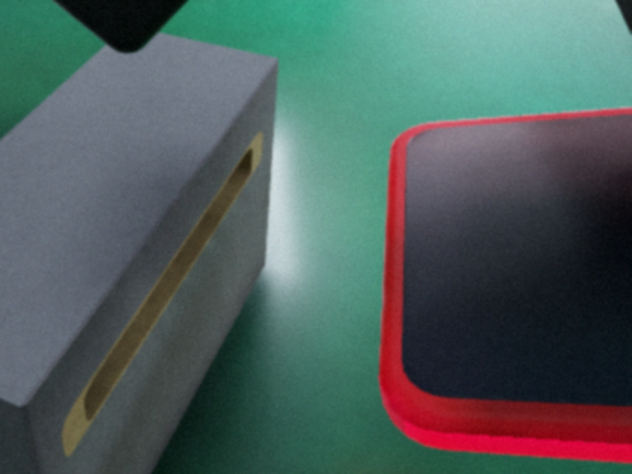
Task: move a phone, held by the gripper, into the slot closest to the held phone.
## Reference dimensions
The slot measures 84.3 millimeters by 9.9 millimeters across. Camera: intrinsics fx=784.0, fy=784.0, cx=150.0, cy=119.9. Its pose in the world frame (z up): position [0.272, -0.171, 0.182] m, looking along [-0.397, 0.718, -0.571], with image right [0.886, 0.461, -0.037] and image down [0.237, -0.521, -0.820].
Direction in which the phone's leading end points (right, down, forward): [-0.92, 0.08, 0.37]
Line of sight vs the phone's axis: 84°

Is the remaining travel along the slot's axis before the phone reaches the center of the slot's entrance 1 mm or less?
No
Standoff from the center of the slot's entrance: 41.4 mm
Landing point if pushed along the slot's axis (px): (199, 198)

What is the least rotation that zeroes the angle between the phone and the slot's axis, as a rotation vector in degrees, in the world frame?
[0, 14, -12]

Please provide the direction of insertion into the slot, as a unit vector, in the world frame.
[-1.00, 0.00, 0.00]

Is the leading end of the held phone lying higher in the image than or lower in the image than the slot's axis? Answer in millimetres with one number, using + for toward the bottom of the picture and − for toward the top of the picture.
-14.7

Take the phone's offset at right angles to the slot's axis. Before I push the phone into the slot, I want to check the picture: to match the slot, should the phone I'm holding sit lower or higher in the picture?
lower

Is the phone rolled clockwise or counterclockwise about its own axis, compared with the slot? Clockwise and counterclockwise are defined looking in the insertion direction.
Counterclockwise

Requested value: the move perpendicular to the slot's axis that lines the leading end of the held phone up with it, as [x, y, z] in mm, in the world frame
[0.0, -9.1, -11.7]

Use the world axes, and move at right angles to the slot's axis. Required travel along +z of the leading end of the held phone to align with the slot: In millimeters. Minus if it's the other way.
-11.7
